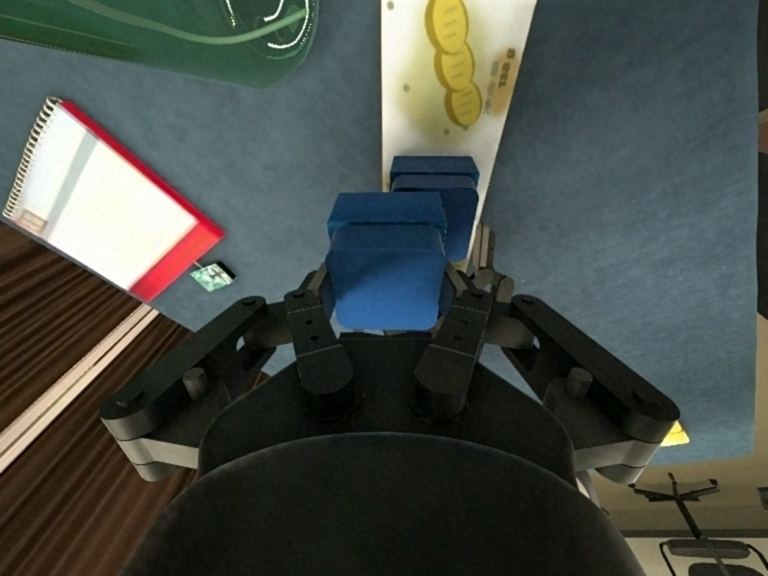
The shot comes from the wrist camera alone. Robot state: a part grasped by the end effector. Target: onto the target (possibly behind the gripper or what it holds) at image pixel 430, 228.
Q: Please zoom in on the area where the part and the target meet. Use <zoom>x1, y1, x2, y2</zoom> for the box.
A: <zoom>260, 70, 600, 410</zoom>
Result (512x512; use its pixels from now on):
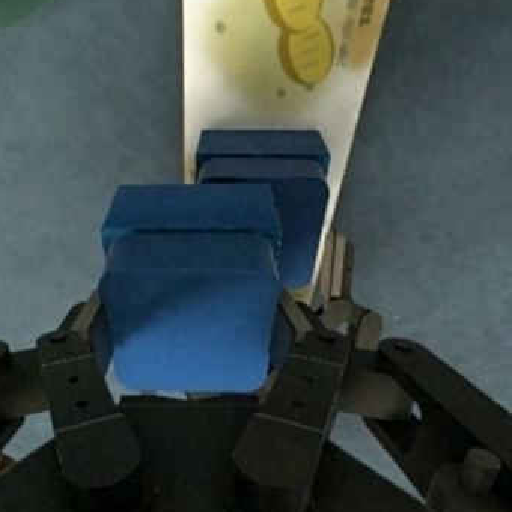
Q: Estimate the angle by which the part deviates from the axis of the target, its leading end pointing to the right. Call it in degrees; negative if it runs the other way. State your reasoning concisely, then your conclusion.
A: Leading end at [193, 250]
50 mm back along its center line: [190, 321]
If it were straight, that would be at [182, 319]
The difference has a component of 8.6 px to the right
At about 2.65 px/mm, that's 8.6 / 2.65 = 3.2 mm
Its rear end leans asin(3.2 / 50) = 4° that way, so its leading end points to the left
Answer: -4
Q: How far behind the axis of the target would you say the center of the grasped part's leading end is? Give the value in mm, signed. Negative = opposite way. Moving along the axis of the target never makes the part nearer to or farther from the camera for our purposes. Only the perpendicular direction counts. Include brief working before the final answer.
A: Leading end at [193, 250], target at [257, 238]
Gap along the axis ≈ 10.8 mm
Pushed straight on, it lands at [195, 239]
Its miss has a component of 3.8 px away from the viewer
Scale that way ≈ 1.86 px/mm
Offset = 3.8 / 1.86 = 2.0 mm
Answer: +2.0
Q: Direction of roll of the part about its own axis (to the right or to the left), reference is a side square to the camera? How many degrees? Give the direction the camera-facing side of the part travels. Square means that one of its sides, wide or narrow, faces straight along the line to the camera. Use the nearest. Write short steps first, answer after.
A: Across its leading end, its midline runs from [126, 250] to [262, 250]
Square to the camera, that would run from [125, 247] to [262, 253]
So it's rolled about 3° to the left
Answer: Left, 3 degrees
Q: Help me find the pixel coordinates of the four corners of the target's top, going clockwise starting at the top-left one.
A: [194, 175], [334, 177], [310, 291], [195, 286]
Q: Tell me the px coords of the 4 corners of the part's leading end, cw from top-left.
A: [116, 184], [270, 183], [256, 305], [133, 304]
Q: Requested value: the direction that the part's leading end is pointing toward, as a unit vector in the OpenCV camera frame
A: [0.04, -0.67, 0.74]
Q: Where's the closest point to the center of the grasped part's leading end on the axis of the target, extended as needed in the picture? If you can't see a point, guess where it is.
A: [257, 250]
